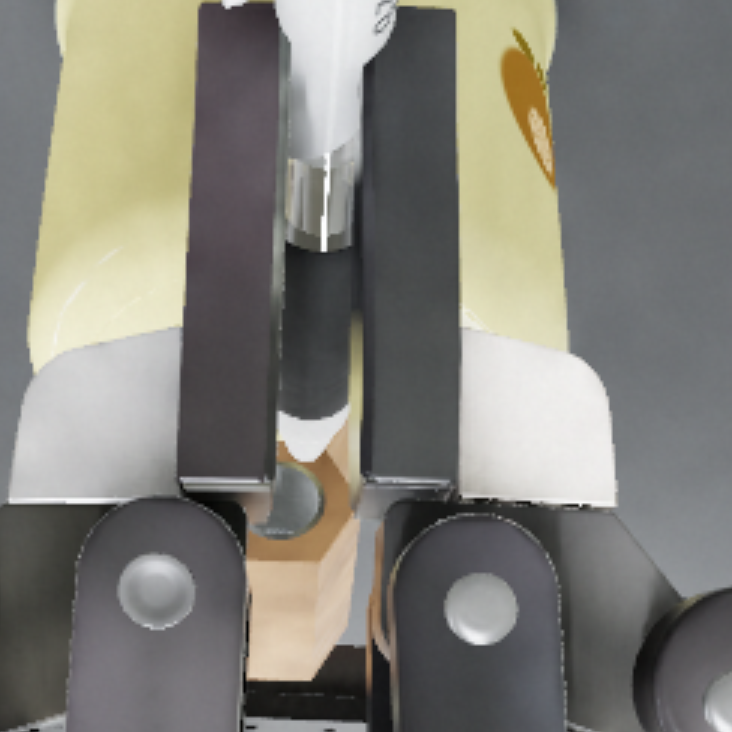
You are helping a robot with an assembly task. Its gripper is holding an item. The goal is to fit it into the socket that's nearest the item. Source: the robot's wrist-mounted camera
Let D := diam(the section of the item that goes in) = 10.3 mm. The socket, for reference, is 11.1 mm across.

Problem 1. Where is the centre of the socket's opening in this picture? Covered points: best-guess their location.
(279, 499)
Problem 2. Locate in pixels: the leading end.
(305, 447)
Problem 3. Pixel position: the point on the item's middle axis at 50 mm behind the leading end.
(319, 223)
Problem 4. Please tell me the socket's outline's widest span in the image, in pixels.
79 px
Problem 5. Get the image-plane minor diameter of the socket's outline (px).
67 px
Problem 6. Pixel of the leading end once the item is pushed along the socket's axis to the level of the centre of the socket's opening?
(299, 562)
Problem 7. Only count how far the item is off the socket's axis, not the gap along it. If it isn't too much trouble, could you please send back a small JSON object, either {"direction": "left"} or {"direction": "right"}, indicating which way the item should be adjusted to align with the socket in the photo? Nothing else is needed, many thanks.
{"direction": "left"}
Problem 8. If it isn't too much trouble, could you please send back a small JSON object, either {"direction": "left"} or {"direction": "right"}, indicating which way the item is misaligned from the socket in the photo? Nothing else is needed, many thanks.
{"direction": "right"}
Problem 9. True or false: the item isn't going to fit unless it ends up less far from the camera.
False
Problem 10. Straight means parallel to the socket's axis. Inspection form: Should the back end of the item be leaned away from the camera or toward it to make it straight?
The back end should be leaned 8.6° away from the camera.
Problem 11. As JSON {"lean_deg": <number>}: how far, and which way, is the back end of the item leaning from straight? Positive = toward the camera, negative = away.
{"lean_deg": 8.6}
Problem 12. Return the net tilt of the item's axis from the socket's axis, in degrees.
8.6°
